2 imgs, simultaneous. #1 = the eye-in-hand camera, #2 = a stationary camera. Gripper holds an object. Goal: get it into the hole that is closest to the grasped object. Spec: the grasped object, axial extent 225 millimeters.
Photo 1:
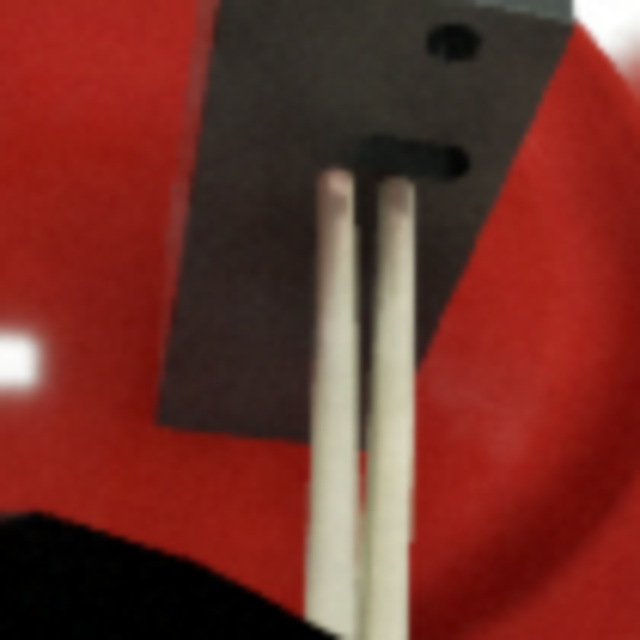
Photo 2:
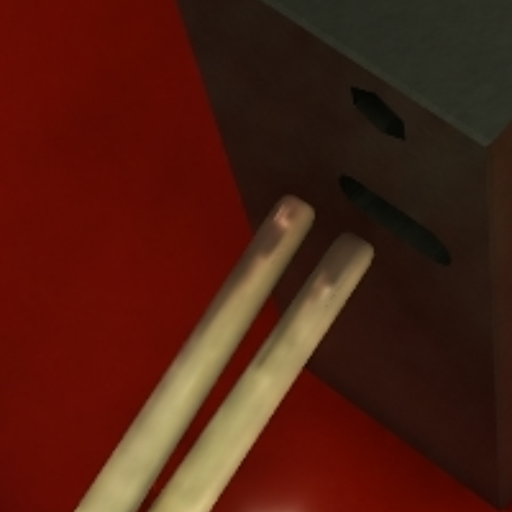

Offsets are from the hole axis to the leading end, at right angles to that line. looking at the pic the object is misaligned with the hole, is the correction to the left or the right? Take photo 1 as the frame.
to the right
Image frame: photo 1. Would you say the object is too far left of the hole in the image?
Yes
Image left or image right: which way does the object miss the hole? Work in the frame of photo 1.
Image left
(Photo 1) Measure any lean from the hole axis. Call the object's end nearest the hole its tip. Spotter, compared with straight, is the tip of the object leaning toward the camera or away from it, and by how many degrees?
Toward the camera, 18°
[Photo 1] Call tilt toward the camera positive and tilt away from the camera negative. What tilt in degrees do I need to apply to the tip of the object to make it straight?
-18°
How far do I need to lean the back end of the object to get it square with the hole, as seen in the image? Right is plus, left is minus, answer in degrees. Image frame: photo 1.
2°
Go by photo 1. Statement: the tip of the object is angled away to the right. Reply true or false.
true
